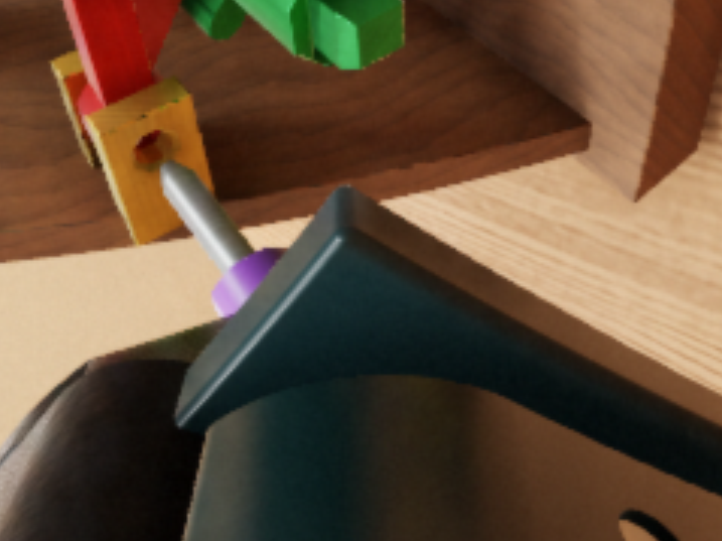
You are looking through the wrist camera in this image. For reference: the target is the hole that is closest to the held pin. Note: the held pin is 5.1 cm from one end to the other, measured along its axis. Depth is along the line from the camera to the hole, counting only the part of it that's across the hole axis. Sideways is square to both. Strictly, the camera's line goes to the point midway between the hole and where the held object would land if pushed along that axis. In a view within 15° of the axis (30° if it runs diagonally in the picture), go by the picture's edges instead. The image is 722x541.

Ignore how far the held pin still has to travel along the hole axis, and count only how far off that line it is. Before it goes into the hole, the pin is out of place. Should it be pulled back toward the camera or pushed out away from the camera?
Pulled back
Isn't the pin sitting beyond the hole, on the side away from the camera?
Yes
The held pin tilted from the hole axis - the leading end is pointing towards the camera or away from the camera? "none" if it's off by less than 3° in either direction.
Towards
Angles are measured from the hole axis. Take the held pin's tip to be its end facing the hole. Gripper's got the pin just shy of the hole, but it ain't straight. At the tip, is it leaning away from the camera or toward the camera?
Toward
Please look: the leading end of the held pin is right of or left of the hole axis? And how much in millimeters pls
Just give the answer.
0.0 mm
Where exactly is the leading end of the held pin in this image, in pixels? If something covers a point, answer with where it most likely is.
[167, 166]
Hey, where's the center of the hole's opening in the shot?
[155, 150]
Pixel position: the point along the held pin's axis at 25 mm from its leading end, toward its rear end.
[250, 277]
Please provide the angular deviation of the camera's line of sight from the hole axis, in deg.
46°
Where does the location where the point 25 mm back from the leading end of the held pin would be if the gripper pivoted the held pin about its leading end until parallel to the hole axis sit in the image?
[245, 268]
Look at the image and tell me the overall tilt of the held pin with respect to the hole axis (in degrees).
7°
